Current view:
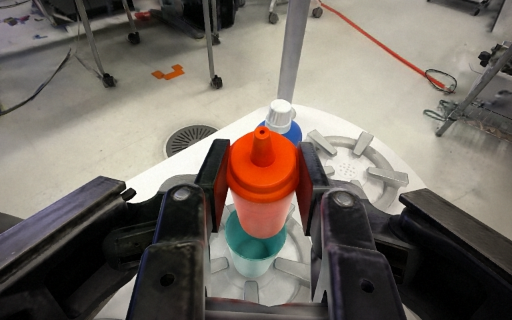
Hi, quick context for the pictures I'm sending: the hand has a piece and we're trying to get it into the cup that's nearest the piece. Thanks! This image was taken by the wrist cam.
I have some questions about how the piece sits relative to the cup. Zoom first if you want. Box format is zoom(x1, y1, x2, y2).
zoom(130, 40, 380, 290)
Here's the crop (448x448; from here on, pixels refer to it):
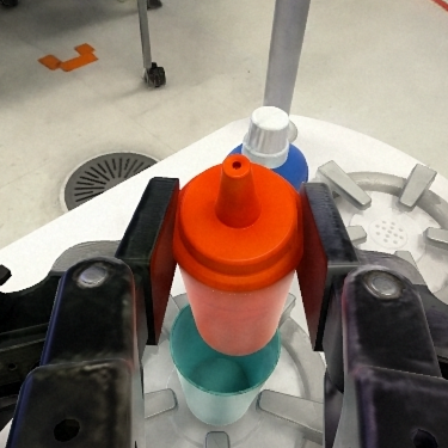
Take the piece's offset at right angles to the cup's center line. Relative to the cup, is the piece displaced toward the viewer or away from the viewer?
Away from the viewer
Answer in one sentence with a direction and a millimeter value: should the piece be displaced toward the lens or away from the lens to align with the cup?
It should be displaced 4.8 mm toward the lens.
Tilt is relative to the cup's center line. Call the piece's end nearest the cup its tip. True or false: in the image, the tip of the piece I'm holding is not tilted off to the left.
True
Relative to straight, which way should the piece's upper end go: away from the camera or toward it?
Its upper end should go away from the camera.
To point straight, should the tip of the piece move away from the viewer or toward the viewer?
toward
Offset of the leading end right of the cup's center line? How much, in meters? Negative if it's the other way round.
0.0033
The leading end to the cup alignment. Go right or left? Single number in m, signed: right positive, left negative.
-0.0033
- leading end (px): [236, 313]
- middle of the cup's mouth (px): [225, 338]
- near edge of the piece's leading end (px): [231, 356]
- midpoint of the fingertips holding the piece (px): [237, 211]
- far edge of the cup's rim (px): [232, 292]
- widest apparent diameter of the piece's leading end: 84 px
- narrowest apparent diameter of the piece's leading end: 83 px
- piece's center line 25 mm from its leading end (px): [237, 295]
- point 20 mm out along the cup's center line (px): [228, 317]
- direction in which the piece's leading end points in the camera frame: [0.02, 0.46, 0.89]
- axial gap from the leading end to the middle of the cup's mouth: 0.0155 m
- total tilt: 13°
